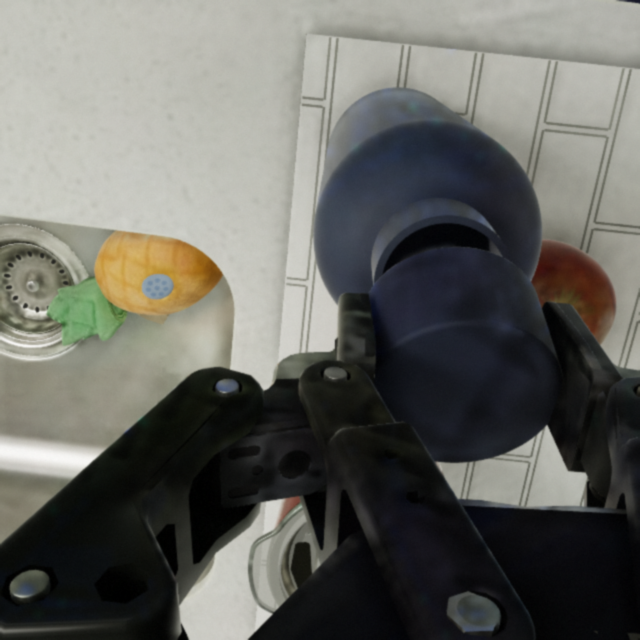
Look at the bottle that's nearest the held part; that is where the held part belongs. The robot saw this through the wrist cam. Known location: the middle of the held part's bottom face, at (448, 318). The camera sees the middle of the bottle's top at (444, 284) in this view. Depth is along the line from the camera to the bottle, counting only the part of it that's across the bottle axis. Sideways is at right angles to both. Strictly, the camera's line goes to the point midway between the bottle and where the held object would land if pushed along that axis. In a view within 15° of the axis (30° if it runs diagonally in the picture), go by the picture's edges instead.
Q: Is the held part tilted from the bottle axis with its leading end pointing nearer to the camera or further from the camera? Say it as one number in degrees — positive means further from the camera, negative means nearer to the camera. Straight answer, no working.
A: -16.3
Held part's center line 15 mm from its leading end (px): (455, 360)
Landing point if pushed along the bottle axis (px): (440, 297)
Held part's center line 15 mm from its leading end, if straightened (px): (457, 343)
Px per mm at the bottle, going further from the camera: 3.6
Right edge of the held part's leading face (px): (536, 293)
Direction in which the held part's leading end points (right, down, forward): [0.04, -0.63, 0.78]
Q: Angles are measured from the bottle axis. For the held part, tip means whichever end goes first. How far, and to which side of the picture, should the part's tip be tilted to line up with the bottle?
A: 6.9° to the left
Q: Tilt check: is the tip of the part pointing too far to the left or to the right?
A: right
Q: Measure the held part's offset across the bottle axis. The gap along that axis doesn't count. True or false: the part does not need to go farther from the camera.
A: True
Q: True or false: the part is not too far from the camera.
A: False
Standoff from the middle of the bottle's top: 15 mm
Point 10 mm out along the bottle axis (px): (449, 297)
